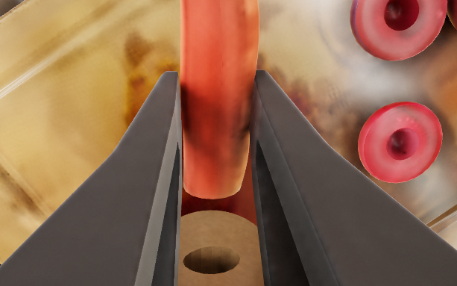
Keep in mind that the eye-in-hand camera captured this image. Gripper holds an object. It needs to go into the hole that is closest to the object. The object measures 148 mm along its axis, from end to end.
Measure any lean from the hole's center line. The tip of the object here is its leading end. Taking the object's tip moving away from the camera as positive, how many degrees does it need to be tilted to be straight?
-13.5°
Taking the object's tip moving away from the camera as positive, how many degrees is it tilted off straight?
13.5°
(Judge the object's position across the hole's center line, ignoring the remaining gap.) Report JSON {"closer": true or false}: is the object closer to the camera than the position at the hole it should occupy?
{"closer": false}
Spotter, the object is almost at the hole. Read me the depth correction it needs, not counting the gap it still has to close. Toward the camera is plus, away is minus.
+5.1 mm
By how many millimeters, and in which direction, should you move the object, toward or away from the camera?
5.1 mm toward the camera
